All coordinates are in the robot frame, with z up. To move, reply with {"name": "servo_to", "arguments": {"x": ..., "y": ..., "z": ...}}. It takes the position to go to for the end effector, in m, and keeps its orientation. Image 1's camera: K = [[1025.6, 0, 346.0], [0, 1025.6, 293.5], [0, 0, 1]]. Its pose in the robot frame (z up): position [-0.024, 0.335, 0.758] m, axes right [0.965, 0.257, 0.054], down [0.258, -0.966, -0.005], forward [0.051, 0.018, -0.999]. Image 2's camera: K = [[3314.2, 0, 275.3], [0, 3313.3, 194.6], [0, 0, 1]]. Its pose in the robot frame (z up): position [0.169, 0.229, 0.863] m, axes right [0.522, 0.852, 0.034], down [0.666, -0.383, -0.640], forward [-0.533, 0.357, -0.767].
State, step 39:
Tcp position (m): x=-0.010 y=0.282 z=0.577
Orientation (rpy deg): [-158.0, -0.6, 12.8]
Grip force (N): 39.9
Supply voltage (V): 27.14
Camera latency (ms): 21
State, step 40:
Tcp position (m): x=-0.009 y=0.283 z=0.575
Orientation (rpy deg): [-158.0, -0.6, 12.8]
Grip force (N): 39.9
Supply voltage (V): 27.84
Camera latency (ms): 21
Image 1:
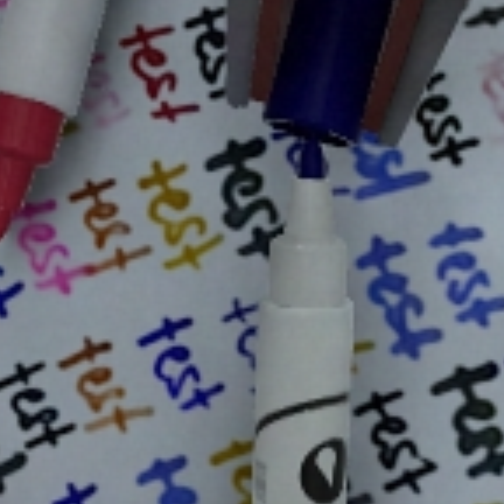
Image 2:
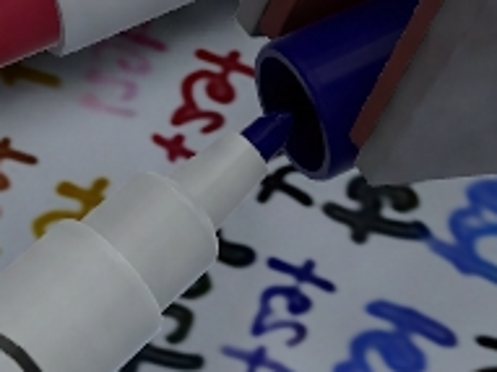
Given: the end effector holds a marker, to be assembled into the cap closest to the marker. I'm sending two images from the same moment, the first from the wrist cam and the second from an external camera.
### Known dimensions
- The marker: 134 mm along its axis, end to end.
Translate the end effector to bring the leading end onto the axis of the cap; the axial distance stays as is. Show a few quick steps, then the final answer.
Now at x=-0.009 y=0.283 z=0.575
Move by x=-0.001 y=0.000 z=-0.001
x: -0.009 - 0.001 = -0.010
y: 0.283 + 0.000 = 0.283
z: 0.575 - 0.001 = 0.574
Answer: {"name": "servo_to", "arguments": {"x": -0.010, "y": 0.283, "z": 0.574}}
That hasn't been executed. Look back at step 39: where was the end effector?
x=-0.010 y=0.282 z=0.577
